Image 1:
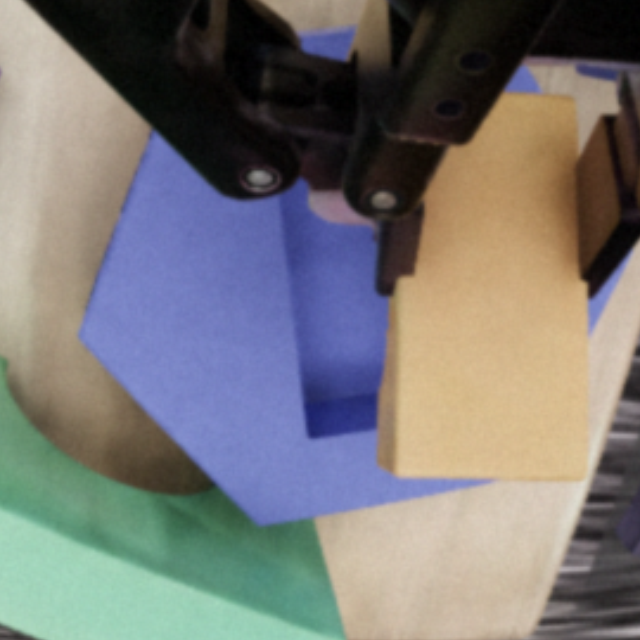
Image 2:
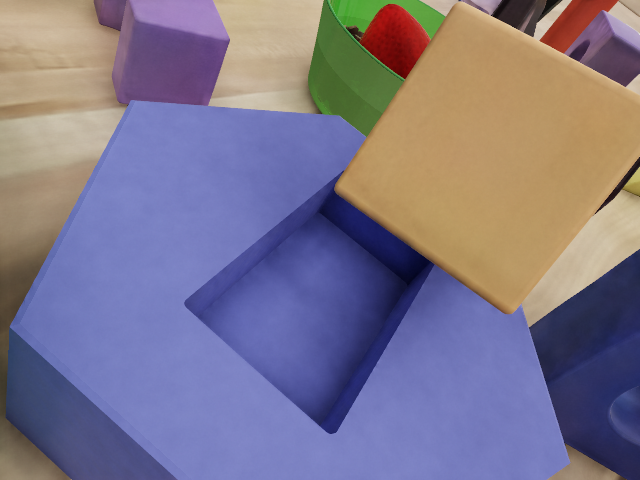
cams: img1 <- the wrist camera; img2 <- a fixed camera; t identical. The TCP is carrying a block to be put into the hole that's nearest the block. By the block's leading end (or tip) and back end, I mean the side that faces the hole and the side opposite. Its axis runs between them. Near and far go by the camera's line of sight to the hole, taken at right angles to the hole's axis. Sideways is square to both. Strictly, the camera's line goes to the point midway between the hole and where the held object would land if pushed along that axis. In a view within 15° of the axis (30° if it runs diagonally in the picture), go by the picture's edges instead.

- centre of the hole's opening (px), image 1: (372, 292)
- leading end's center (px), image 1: (458, 307)
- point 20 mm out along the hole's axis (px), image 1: (390, 319)
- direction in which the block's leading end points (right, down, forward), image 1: [0.02, 0.14, 0.99]
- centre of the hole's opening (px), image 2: (340, 270)
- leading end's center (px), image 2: (443, 244)
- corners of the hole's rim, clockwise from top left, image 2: (179, 304), (345, 167), (446, 248), (333, 437)
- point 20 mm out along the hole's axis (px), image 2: (376, 224)
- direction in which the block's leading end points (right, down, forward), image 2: [-0.53, 0.82, 0.22]
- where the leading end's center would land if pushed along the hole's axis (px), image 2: (388, 301)
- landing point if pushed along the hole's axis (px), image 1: (428, 273)

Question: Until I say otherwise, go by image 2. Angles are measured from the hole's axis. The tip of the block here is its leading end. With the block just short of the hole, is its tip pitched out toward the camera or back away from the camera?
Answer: Out toward the camera

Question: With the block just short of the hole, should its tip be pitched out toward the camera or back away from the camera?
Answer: Back away from the camera

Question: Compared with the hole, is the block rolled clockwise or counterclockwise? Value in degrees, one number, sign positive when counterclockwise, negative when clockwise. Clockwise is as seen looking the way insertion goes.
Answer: -9

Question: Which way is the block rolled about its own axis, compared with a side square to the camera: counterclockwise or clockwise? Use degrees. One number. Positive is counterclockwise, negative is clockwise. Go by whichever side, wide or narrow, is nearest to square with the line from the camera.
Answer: -5
